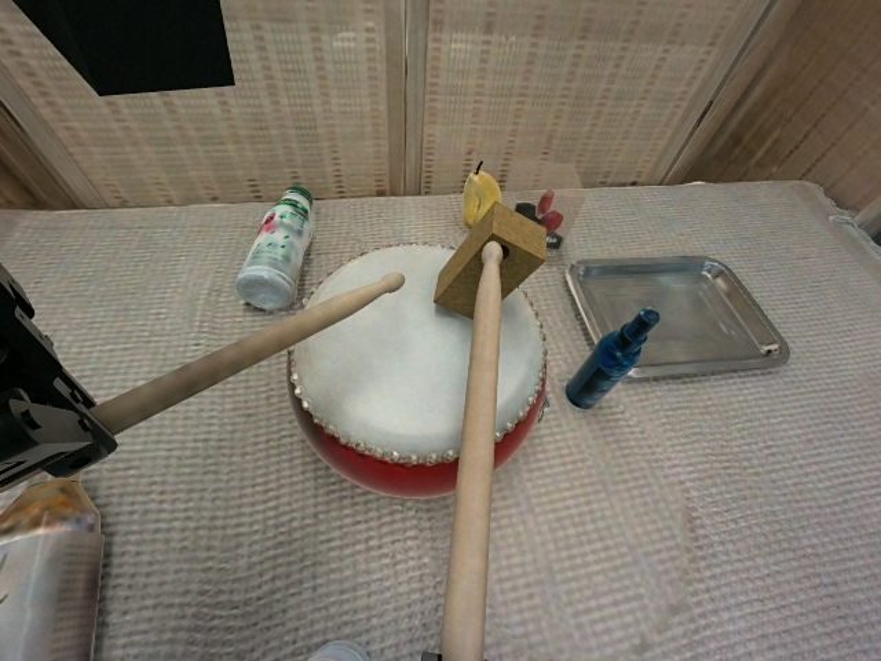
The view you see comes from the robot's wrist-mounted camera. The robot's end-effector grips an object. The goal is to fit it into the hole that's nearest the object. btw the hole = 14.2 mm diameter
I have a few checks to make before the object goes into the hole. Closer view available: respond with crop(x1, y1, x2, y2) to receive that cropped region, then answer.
crop(430, 160, 570, 300)
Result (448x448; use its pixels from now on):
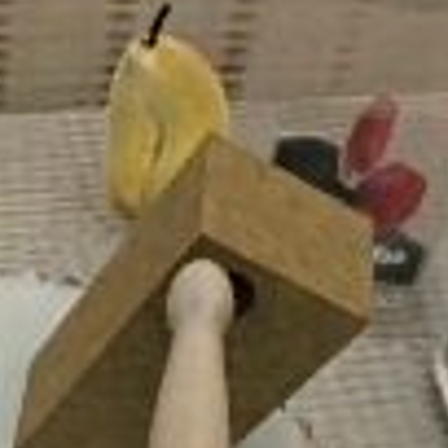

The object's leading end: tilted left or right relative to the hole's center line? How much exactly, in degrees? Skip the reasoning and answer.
left, 0.4°

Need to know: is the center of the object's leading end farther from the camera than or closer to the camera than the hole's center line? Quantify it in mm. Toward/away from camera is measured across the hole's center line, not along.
closer, 7.9 mm

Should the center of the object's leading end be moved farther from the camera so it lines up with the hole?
yes

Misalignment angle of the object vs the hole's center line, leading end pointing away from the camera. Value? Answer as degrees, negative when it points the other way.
-0.4

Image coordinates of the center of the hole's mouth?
[222, 296]

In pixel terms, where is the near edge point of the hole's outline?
[224, 270]

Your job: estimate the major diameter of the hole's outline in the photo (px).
67 px

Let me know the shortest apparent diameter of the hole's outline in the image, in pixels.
50 px

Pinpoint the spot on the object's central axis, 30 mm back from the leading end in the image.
[194, 374]

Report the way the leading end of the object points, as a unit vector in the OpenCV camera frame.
[0.13, -0.81, 0.57]

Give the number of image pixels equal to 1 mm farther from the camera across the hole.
3.5

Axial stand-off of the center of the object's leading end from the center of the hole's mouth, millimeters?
0.7 mm

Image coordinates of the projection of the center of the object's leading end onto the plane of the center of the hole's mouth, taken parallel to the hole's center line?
[203, 266]

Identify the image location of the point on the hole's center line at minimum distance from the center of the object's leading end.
[222, 298]
